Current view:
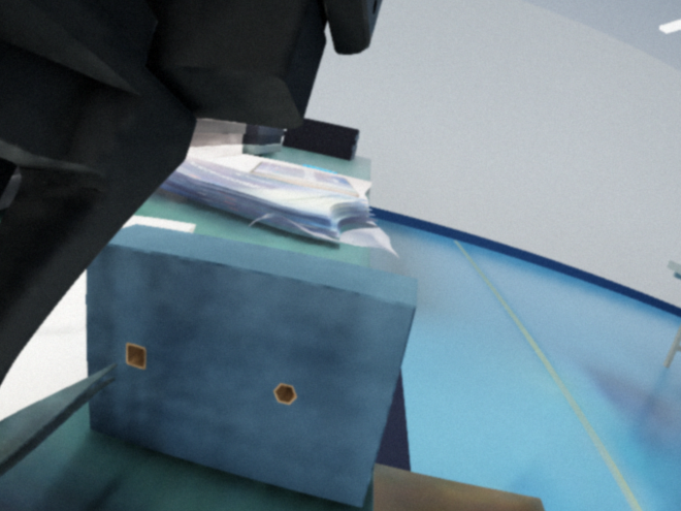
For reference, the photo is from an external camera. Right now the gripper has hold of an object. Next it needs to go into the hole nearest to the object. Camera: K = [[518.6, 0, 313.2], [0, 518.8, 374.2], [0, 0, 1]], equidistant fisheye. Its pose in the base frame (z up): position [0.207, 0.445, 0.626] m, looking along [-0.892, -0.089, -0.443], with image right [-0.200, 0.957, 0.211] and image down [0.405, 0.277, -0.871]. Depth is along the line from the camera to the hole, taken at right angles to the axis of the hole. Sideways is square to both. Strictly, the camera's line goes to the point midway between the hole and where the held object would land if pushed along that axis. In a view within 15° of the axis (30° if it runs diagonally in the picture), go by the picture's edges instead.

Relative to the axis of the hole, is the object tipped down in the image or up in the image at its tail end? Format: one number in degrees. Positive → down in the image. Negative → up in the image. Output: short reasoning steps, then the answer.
Leading end at (114, 371)
30 mm back along its center line: (44, 416)
If it were straight, that would be at (45, 427)
The difference has a component of 9.4 px up in the image
At about 4.63 px/mm, that's 9.4 / 4.63 = 2.0 mm
Its tail end leans asin(2.0 / 30) = 4° that way, so its leading end points down in the image
Answer: -4
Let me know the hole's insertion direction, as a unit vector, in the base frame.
[-1.00, 0.00, 0.00]
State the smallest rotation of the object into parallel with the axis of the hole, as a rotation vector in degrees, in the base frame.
[0, 5, 0]
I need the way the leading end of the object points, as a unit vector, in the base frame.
[-1.00, 0.01, -0.09]
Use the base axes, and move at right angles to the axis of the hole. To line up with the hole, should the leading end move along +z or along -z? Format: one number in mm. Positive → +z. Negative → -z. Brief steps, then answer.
Move down in the image ≈ 0.2 mm, along [0.00, 0.74, -0.67]
Move farther from the camera ≈ -0.4 mm, along [0.00, -0.67, -0.74]
z: 0.2 × -0.67 + -0.4 × -0.74 = 0.2 mm
Answer: 0.2
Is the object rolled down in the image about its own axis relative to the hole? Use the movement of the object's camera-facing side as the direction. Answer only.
Yes
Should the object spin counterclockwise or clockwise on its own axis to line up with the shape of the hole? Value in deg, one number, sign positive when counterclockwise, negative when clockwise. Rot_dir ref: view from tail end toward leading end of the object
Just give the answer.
7
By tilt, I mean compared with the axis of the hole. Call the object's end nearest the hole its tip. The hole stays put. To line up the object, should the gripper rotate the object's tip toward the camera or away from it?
Rotate the tip 4° toward the camera.
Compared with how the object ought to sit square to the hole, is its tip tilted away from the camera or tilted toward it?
Away from the camera
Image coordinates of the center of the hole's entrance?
(135, 356)
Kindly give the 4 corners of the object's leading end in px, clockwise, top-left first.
(114, 362), (118, 364), (115, 380), (111, 379)
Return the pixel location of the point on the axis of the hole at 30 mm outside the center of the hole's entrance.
(74, 405)
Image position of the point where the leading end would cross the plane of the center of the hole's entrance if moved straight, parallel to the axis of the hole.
(134, 356)
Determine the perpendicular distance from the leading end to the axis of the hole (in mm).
0.5
